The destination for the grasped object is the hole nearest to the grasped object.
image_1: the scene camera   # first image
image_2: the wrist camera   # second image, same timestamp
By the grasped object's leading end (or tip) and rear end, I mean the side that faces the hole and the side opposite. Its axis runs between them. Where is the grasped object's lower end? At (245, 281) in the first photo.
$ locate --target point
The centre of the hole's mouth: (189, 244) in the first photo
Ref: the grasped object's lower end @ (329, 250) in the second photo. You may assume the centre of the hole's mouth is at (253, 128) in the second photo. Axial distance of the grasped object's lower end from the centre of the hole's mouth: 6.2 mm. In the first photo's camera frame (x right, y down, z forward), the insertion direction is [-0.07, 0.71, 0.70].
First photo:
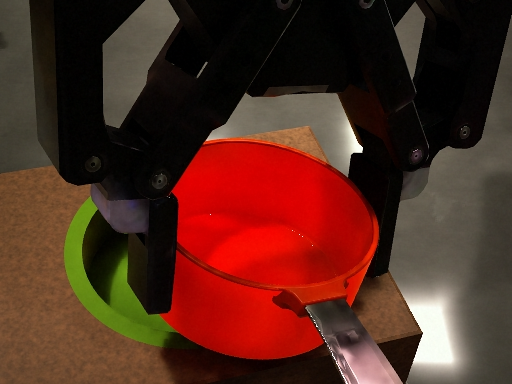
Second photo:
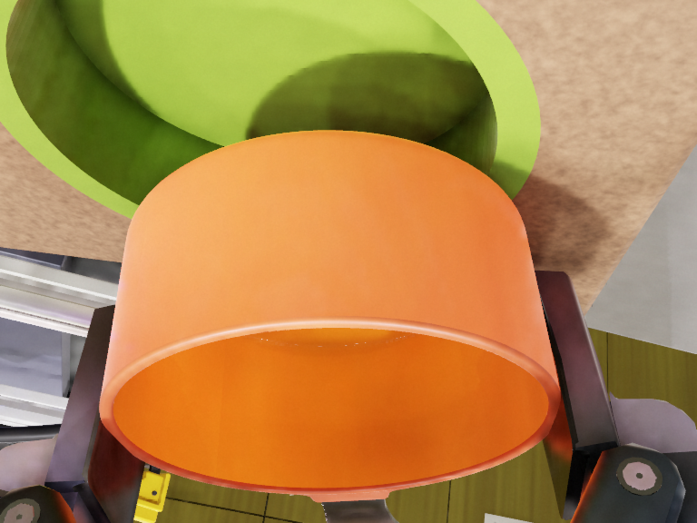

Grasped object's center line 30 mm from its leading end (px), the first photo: (262, 213)

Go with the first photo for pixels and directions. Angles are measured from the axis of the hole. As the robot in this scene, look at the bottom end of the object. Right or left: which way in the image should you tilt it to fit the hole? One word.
right

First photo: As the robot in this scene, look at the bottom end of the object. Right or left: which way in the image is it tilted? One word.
left
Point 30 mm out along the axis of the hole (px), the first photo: (190, 184)
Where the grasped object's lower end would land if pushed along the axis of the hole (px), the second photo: (334, 221)
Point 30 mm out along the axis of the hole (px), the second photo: (214, 300)
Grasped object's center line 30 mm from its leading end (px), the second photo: (331, 407)

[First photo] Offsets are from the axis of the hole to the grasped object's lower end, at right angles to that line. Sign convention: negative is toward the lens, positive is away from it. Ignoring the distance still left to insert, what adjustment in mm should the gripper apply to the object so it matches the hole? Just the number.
20.9

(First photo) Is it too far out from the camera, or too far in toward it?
Too far in toward the camera, 20.9 mm.

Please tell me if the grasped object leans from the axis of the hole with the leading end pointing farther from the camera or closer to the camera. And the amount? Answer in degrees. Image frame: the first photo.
Closer, 7°

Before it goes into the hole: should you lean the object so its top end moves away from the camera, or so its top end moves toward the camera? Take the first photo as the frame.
toward
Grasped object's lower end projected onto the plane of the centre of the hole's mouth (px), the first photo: (244, 293)

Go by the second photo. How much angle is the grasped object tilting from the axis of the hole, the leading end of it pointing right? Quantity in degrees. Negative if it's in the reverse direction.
-8

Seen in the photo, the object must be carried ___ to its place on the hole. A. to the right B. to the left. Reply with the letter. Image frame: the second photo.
B

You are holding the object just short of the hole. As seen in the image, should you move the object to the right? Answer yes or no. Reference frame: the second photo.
No
